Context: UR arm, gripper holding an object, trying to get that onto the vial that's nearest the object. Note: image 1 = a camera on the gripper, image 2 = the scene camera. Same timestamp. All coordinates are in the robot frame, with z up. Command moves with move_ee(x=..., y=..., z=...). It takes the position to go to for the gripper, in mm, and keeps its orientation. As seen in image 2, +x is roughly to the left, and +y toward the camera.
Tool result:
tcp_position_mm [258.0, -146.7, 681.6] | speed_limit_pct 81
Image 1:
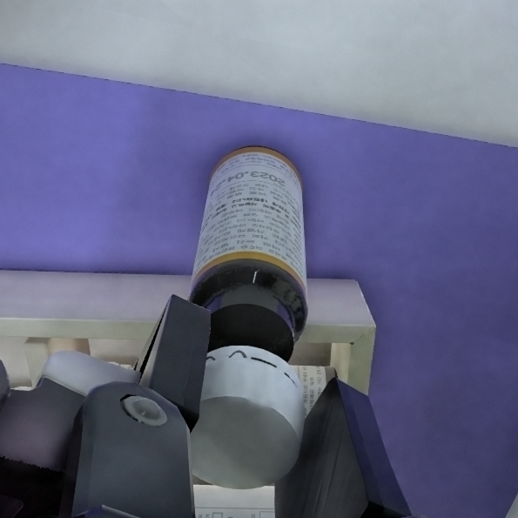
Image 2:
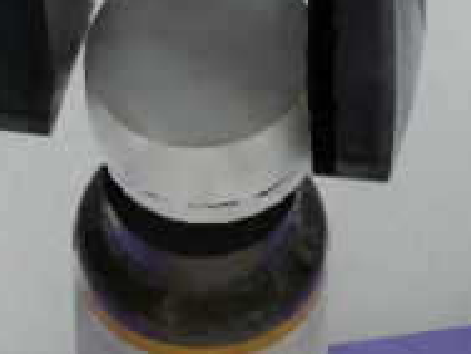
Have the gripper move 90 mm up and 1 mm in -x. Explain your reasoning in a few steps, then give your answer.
Now at [258.0, -146.7, 681.6]
Move by [-1.0, 0.0, 90.0]
x: 258.0 - 1.0 = 257.0
y: -146.7 + 0.0 = -146.7
z: 681.6 + 90.0 = 771.6
Answer: move_ee(x=257.0, y=-146.7, z=771.6)
